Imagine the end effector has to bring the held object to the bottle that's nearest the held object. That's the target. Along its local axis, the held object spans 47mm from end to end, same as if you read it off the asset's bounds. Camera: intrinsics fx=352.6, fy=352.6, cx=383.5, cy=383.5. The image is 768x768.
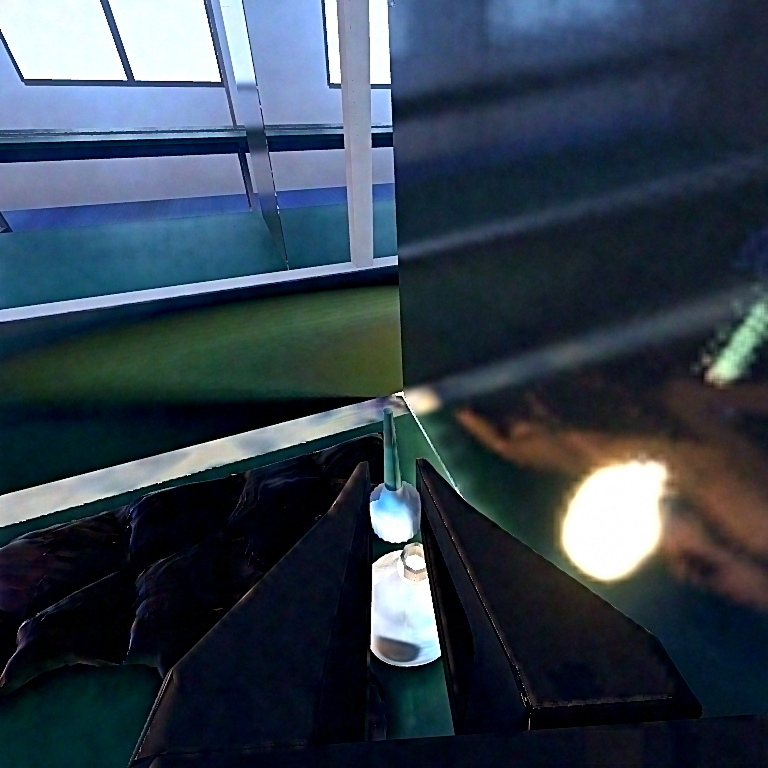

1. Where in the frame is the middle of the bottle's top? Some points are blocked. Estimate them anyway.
(416, 557)
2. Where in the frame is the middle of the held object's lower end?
(396, 519)
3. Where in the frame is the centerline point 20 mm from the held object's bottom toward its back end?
(393, 480)
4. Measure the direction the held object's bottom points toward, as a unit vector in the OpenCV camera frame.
[0.06, 0.79, 0.61]
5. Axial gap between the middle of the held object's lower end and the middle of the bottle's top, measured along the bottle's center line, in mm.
34.4 mm
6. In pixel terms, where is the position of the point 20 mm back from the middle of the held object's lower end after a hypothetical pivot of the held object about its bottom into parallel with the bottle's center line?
(397, 481)
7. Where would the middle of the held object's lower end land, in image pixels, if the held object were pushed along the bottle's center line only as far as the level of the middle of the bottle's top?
(393, 567)
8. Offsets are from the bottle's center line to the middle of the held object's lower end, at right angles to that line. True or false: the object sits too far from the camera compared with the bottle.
False
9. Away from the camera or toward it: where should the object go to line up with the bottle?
Away from it
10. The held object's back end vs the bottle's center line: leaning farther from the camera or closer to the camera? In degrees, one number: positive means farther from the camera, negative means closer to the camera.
1
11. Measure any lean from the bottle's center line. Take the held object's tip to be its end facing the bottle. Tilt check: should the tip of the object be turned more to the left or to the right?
left
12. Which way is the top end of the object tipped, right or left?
It's tipped left.
